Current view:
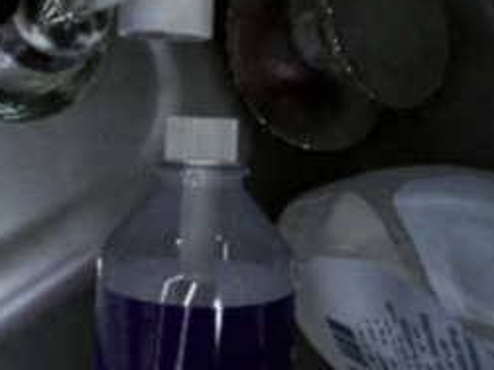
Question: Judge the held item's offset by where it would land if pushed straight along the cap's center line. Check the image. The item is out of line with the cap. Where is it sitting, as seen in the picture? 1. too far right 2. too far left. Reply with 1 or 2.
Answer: 1
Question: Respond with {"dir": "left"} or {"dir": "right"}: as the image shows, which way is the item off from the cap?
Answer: {"dir": "right"}
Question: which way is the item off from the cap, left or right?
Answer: right
